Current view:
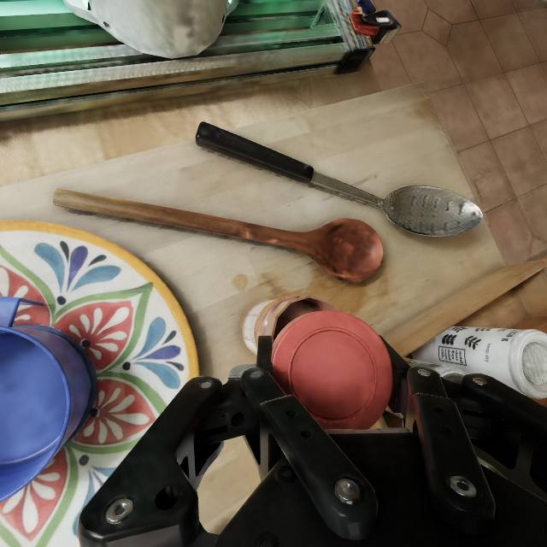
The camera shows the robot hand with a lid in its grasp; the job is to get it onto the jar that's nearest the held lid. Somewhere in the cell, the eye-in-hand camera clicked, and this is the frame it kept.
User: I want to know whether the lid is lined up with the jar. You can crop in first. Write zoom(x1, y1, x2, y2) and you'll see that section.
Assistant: zoom(180, 230, 430, 480)
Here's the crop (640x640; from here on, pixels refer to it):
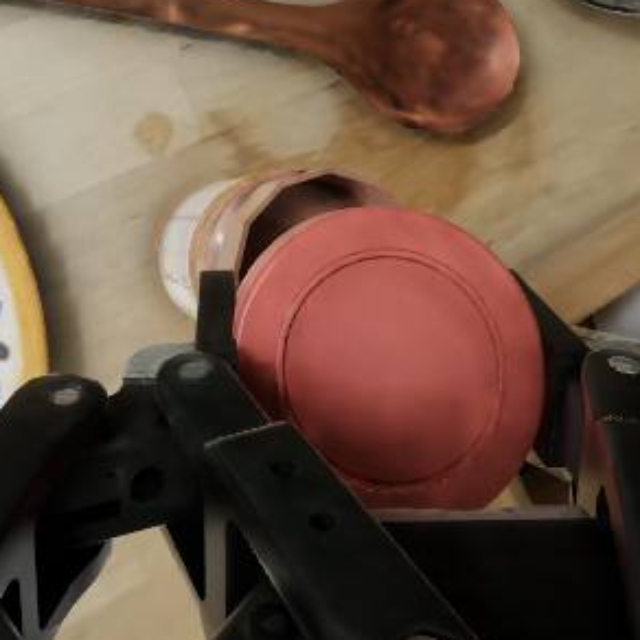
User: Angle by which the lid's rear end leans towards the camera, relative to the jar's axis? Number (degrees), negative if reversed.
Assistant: +13.6
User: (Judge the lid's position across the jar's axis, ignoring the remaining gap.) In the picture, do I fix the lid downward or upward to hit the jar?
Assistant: Fix it upward in the picture.
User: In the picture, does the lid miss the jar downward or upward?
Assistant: It misses downward in the picture.
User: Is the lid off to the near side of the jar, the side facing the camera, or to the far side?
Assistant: near
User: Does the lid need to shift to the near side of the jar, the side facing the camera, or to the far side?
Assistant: far
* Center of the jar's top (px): x=334, y=272
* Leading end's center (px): x=368, y=352
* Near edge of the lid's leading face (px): x=228, y=315
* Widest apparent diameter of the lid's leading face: 301 px
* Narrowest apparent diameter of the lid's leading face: 283 px
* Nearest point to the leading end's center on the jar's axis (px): x=389, y=281
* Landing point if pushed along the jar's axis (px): x=315, y=332
